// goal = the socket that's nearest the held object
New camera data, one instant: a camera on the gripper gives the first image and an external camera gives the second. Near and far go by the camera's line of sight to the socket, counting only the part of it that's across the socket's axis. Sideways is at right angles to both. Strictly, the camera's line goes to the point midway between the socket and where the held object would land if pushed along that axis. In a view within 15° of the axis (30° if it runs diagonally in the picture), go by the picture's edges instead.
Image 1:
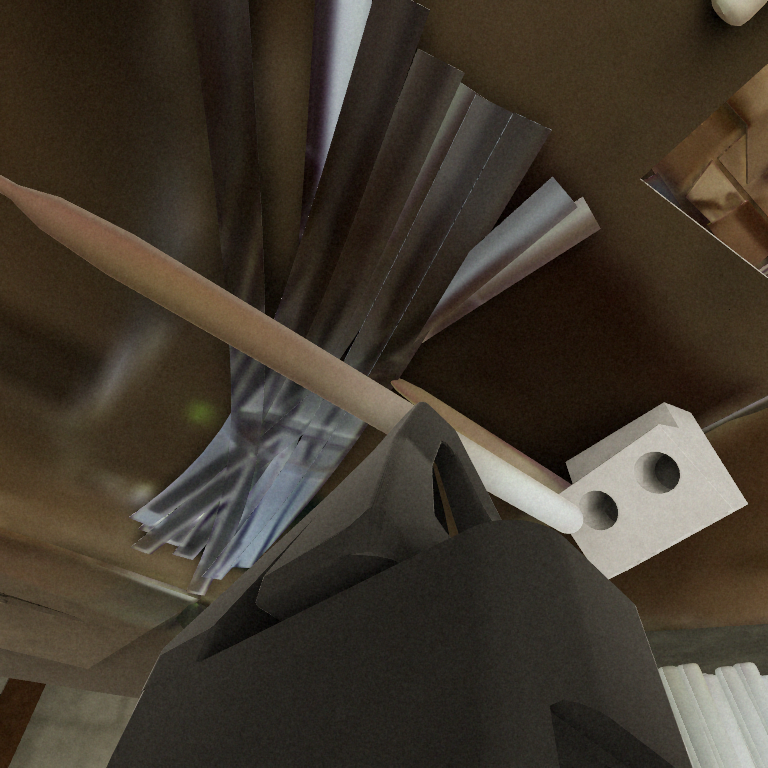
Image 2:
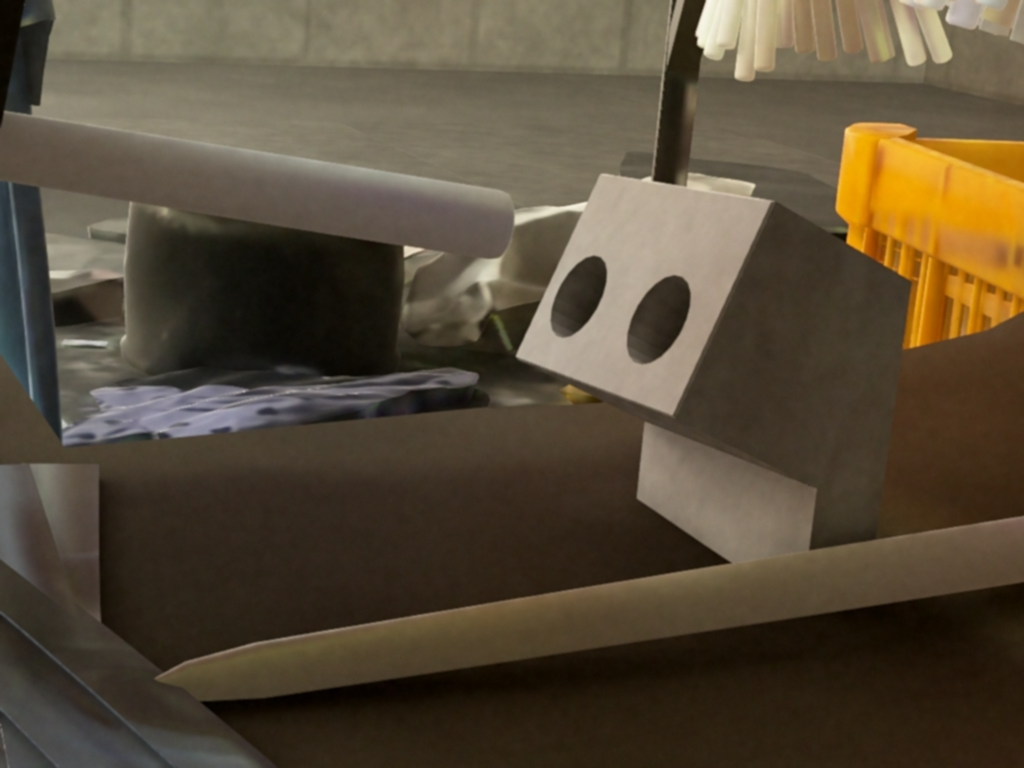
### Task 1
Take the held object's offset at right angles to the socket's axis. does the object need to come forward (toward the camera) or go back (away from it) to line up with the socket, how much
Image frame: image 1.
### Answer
back, 1.7 mm

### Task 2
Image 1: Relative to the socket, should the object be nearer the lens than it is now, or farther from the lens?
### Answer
Farther

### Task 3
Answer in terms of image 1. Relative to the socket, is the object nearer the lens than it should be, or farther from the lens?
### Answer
Nearer

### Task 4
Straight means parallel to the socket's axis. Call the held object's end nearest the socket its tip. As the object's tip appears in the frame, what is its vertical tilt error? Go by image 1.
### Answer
Tip tilted down

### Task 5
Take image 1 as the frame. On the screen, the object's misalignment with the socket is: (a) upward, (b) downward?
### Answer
(b) downward

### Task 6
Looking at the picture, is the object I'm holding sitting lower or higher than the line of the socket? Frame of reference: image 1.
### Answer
lower
